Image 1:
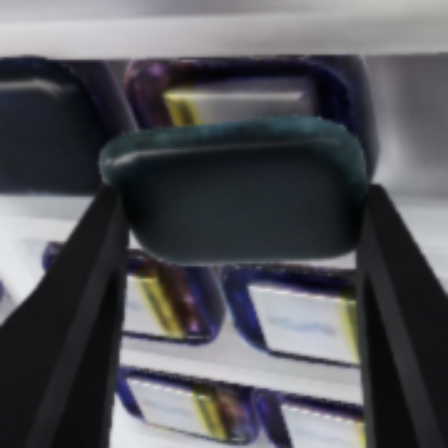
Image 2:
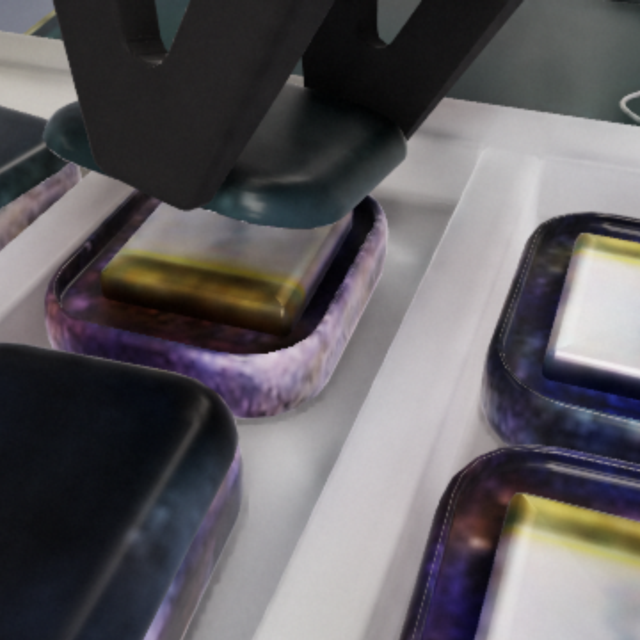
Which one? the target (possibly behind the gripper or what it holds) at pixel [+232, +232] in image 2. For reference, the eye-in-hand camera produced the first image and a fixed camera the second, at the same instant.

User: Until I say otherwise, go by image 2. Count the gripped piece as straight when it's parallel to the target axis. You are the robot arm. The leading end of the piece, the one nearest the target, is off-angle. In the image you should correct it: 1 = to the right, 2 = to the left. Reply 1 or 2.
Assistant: 1

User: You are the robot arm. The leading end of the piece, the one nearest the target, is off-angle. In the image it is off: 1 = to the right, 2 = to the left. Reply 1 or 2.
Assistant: 2

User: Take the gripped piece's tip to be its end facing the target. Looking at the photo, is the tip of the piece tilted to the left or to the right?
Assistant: To the left.

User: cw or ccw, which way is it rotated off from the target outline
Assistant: cw

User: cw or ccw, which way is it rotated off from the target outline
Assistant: cw

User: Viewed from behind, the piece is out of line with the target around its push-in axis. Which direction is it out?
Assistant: Clockwise

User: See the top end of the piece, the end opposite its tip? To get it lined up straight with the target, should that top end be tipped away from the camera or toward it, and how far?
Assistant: Toward the camera, 7 degrees.

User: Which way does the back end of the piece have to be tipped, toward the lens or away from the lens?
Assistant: Toward the lens

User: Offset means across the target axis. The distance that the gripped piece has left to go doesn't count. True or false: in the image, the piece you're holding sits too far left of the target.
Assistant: False

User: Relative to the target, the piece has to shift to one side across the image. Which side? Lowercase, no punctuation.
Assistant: left

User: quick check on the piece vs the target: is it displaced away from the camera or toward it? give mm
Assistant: away from the camera, 1.5 mm
